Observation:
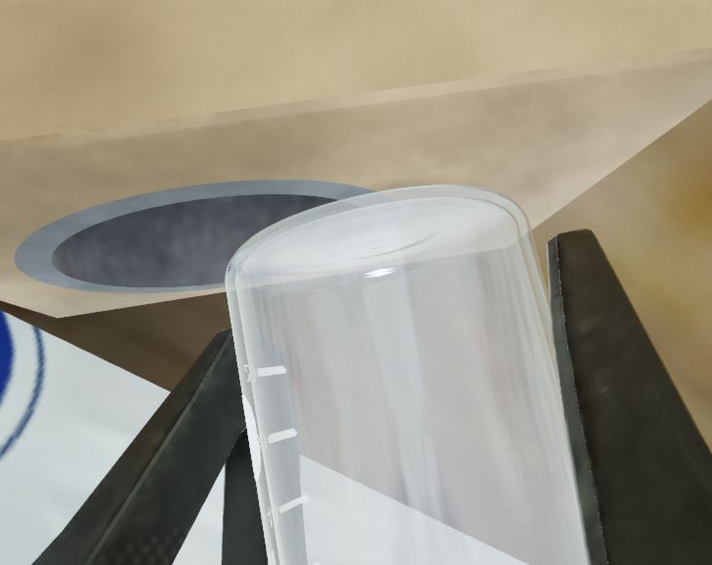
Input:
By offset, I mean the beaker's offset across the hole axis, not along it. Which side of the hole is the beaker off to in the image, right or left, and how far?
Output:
Right, 20 mm
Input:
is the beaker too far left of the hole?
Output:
no
